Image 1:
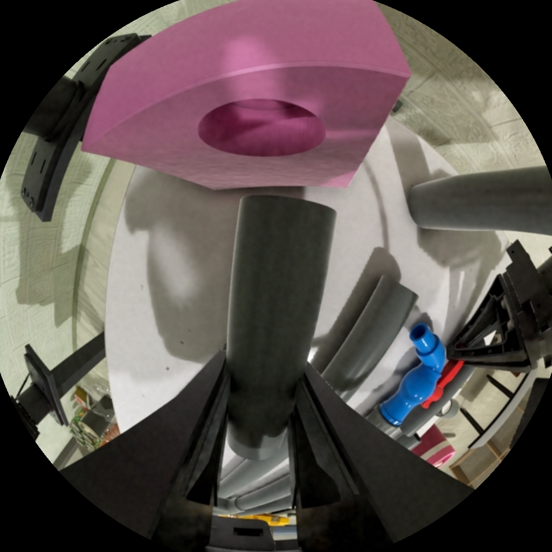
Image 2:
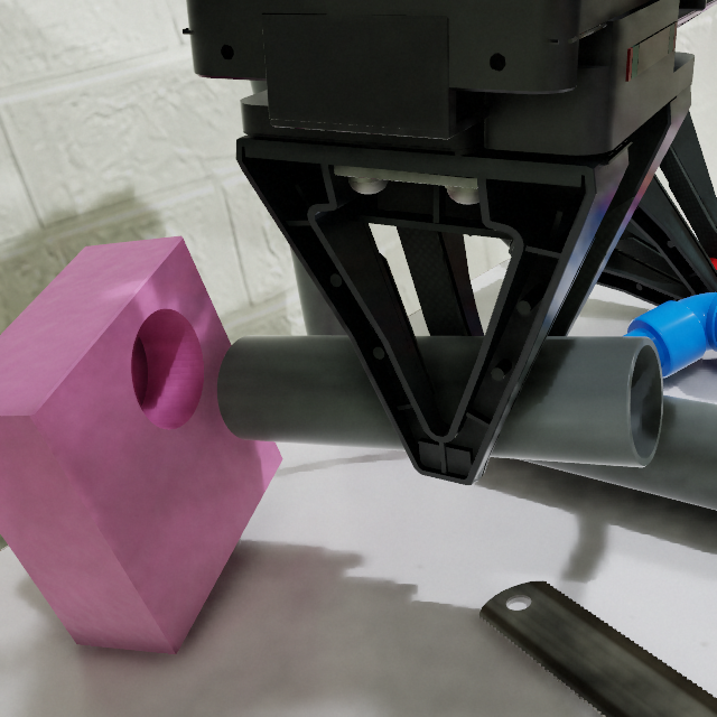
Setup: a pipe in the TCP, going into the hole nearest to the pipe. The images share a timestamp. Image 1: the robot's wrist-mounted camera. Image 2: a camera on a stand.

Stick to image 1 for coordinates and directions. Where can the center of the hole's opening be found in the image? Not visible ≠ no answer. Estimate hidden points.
(261, 135)

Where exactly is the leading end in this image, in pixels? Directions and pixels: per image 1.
(289, 205)

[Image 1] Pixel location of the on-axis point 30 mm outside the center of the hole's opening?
(257, 258)

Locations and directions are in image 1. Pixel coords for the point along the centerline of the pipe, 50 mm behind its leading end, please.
(265, 362)

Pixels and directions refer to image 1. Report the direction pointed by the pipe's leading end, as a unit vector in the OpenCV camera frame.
[0.14, -0.97, -0.22]

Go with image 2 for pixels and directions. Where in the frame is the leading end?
(249, 387)

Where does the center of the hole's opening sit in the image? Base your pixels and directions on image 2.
(169, 369)

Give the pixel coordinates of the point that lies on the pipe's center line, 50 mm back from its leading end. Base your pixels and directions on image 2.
(425, 394)

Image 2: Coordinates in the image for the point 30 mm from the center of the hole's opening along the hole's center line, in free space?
(273, 364)

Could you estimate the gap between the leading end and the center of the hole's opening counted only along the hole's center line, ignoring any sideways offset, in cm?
1.6 cm

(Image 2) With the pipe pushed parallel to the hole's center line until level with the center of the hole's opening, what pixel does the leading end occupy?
(195, 389)

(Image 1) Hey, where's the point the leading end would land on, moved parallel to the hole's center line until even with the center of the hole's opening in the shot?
(290, 150)

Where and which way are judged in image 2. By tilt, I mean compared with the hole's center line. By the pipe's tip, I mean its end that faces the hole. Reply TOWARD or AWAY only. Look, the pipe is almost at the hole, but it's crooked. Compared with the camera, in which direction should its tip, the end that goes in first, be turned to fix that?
TOWARD

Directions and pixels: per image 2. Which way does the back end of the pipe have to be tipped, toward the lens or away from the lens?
Away from the lens

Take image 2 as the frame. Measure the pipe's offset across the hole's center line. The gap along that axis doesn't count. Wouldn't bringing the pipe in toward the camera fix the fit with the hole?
Yes

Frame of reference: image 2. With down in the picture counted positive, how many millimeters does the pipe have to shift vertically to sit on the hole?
-5 mm

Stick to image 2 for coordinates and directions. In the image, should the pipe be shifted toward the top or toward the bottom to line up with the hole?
Toward the top

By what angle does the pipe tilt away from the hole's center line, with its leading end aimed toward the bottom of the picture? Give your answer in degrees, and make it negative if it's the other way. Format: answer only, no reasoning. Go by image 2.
-3

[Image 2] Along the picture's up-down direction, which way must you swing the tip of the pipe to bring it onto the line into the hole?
Downward

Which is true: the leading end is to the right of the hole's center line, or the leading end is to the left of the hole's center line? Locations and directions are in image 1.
right

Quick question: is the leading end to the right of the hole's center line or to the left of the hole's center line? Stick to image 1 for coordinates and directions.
right

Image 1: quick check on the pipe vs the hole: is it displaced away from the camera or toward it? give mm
away from the camera, 9 mm

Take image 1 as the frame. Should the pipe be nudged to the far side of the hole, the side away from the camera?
No

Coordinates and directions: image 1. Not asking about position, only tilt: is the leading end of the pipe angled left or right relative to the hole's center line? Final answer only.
right
